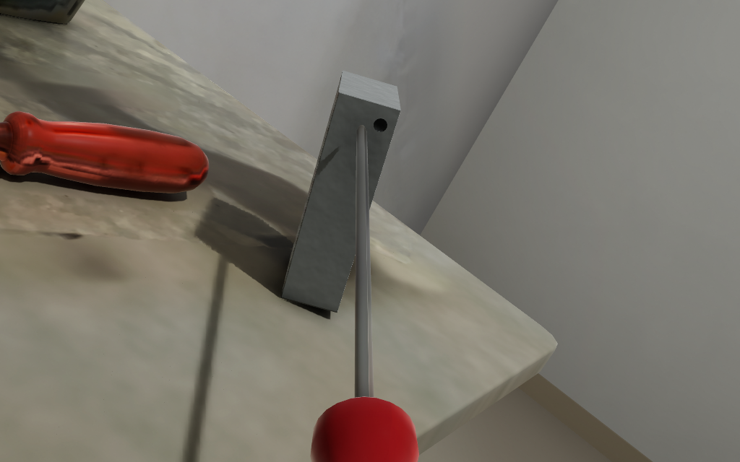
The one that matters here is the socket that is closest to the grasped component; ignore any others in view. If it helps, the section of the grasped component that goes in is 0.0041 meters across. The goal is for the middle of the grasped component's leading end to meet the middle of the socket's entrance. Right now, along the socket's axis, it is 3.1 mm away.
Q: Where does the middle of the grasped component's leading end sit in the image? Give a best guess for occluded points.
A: (361, 126)
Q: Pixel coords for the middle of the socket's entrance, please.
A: (380, 125)
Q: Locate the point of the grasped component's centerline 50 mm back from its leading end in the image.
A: (361, 182)
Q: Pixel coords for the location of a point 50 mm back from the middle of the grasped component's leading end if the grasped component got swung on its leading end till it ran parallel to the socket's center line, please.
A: (359, 162)
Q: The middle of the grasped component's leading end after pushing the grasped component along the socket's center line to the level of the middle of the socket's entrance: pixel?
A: (361, 124)
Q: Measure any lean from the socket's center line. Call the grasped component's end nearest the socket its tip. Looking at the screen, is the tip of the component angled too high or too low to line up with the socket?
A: Too high
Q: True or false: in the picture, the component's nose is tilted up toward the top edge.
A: True
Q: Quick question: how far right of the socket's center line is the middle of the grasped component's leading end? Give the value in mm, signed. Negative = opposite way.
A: -7.3
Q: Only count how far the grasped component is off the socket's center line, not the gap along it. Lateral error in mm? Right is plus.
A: -7.3 mm
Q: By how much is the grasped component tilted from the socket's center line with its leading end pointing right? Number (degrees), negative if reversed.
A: -1
